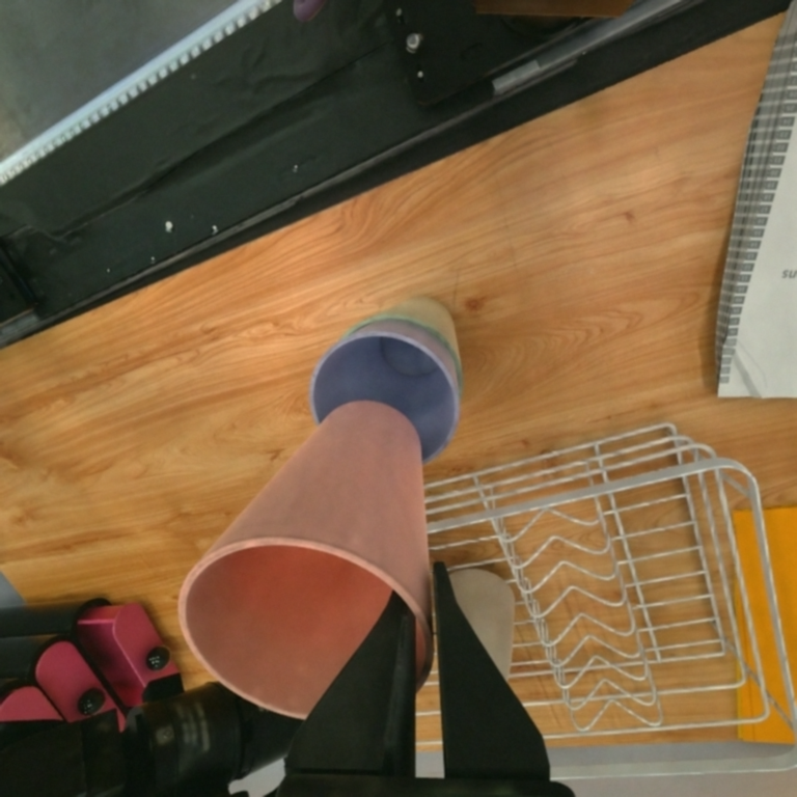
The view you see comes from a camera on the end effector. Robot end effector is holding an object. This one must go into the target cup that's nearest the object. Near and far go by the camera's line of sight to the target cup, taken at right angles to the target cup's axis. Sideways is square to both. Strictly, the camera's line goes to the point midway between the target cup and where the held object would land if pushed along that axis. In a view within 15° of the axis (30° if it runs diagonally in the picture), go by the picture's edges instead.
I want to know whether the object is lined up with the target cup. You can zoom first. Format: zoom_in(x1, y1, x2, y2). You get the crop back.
zoom_in(180, 250, 650, 720)
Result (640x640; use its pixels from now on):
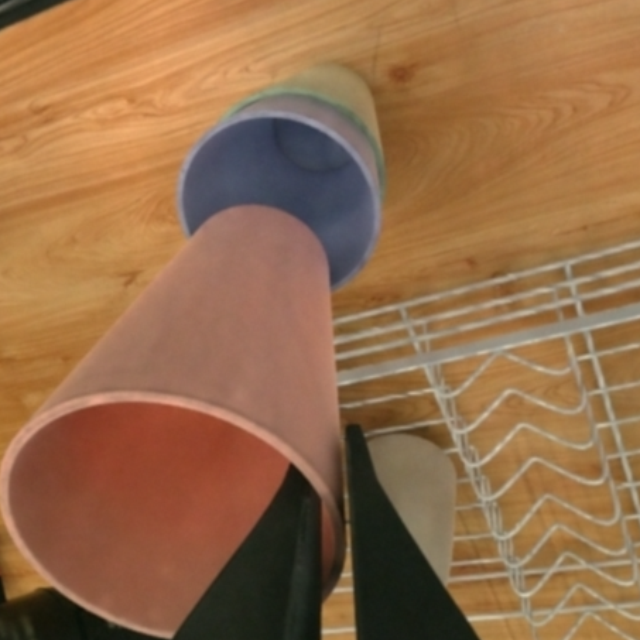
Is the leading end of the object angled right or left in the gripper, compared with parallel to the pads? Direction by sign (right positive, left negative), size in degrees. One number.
3
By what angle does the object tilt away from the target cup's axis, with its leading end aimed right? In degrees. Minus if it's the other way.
-4
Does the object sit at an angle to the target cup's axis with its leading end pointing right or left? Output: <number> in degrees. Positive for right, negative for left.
-4
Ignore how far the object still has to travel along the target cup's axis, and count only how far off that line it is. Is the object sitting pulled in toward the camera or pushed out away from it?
Pushed out away from the camera, 25.8 mm.
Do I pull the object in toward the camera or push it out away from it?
Pull it in toward the camera, 25.8 mm.
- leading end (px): (258, 266)
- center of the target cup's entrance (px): (276, 212)
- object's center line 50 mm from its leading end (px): (235, 337)
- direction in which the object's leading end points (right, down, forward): [0.11, -0.42, 0.90]
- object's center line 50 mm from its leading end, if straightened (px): (226, 333)
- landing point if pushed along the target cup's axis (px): (260, 263)
